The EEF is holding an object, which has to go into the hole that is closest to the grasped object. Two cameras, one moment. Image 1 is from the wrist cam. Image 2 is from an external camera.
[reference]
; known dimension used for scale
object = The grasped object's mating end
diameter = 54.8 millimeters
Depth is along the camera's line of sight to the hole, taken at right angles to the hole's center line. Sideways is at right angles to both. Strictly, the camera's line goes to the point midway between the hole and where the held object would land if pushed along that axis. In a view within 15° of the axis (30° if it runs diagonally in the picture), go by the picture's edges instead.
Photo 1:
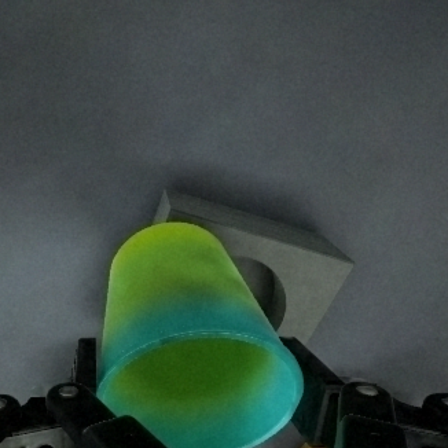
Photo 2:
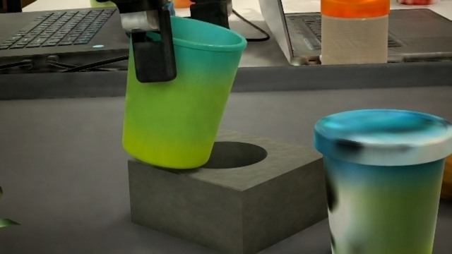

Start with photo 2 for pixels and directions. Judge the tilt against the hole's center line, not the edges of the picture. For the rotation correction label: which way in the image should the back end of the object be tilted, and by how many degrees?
Left, 13°
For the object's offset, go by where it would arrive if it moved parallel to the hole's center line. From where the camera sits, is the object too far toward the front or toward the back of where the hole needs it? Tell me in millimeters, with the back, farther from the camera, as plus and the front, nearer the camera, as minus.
-15.5 mm
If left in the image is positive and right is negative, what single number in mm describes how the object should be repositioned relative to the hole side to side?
-33.6 mm
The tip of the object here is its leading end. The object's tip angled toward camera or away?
away
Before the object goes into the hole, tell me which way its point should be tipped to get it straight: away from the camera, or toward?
Toward
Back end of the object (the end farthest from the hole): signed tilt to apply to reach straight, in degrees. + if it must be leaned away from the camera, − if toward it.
3°
